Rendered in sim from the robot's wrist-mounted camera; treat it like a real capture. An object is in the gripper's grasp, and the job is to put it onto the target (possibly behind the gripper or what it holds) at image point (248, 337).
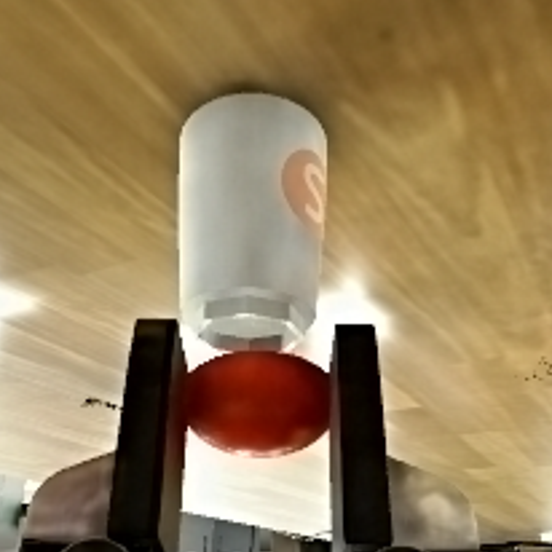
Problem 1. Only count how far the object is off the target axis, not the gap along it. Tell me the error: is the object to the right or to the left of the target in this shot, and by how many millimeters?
To the right, 2.5 millimeters
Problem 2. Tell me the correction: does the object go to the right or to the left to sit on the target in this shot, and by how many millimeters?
To the left, 2.5 millimeters
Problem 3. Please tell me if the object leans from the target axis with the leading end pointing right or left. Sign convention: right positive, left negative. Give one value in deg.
0.1
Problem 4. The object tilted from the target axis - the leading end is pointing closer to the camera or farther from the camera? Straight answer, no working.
farther
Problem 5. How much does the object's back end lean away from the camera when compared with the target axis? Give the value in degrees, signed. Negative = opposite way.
-14.4
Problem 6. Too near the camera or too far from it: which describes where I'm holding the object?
Too near the camera.
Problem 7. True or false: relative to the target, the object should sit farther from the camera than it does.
True
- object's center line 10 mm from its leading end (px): (258, 440)
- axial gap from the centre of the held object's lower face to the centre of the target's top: 15.1 mm
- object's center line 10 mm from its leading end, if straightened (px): (258, 445)
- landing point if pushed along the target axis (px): (260, 320)
